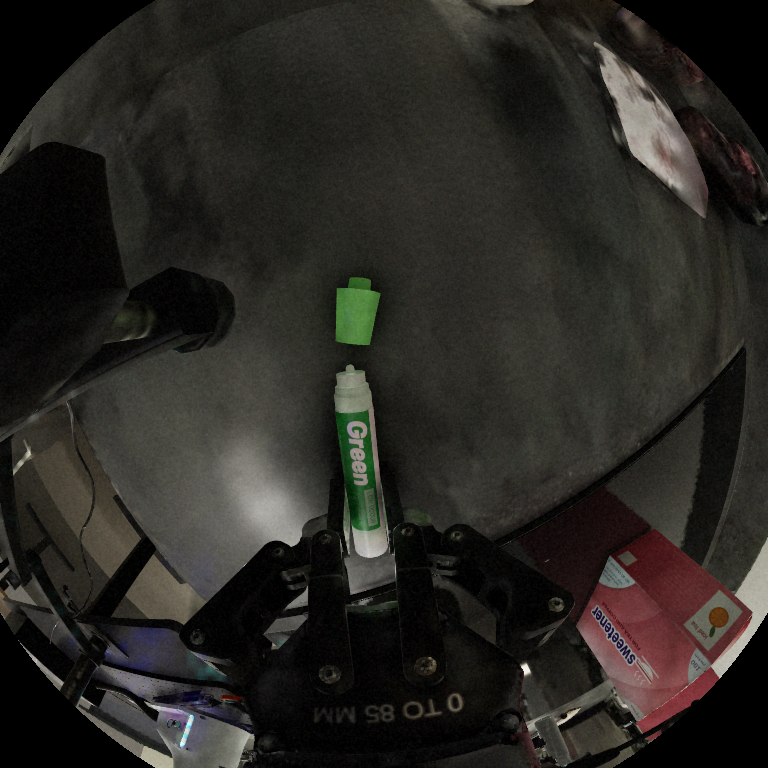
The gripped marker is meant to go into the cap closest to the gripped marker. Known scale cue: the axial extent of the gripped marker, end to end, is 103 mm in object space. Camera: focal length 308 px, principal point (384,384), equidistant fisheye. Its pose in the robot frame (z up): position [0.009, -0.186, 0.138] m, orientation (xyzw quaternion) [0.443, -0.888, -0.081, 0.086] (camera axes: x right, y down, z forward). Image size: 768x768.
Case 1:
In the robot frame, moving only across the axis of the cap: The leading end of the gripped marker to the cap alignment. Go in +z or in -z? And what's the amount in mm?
Can't tell exactly from this view: somewhere between 10 mm -z and 11 mm +z. A closer look or another angle would help.

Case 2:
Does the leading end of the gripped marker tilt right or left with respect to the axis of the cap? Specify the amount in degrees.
Left, 12 degrees
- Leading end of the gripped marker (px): (349,364)

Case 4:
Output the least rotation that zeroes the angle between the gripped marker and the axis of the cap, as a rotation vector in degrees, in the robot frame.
[-1, -2, -12]

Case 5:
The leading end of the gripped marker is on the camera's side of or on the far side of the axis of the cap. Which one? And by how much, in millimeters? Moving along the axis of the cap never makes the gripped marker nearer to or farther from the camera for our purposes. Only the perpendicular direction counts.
Hard to tell from this view: somewhere between 6 mm to the camera's side and 14 mm to the far side. A closer look or another angle would help.

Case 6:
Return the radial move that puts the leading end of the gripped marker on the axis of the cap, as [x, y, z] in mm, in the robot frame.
[-0.2, -0.2, 0.7]
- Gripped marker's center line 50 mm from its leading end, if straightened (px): (340,464)
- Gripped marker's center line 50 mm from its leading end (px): (360,466)

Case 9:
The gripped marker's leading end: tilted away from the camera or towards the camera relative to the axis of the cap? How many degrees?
Away, 2 degrees
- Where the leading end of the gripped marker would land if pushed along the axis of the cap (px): (352,342)

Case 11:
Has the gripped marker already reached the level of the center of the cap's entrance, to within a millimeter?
No
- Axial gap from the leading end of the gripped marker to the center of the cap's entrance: 10 mm
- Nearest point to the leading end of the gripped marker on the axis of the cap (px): (350,364)

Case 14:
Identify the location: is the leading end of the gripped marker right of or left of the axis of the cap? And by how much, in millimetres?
0 mm
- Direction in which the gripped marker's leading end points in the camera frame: [-0.08, -0.98, -0.19]
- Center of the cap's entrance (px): (352,342)
